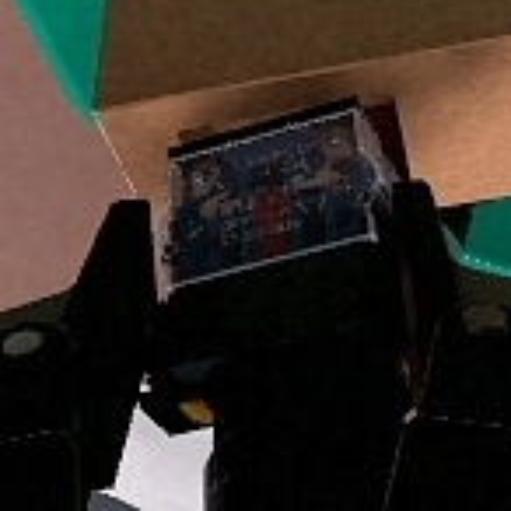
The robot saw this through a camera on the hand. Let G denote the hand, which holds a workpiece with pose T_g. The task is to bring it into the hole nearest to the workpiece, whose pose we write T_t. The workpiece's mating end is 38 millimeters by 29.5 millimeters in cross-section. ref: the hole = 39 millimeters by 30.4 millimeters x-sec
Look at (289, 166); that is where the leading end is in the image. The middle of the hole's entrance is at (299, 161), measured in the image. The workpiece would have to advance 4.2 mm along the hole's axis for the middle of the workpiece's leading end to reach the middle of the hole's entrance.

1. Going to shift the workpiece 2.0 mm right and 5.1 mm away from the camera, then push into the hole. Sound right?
Not yet. Turn the workpiece 9° clockwise, as seen from its back end. Then make that move, and guide it straight in.
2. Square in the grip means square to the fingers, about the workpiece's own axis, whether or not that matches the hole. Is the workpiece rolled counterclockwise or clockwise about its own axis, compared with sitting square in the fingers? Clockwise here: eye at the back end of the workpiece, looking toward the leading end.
counterclockwise
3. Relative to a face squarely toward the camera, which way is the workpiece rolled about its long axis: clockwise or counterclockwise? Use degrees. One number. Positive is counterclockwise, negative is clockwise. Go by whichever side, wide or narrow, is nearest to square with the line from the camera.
18
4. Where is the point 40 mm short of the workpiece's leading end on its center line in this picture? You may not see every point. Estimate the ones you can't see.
(307, 412)
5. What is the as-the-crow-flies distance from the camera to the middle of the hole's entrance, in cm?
18.8 cm
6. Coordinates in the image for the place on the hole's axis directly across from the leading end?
(301, 182)
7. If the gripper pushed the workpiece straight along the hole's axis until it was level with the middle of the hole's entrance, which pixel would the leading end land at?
(287, 146)
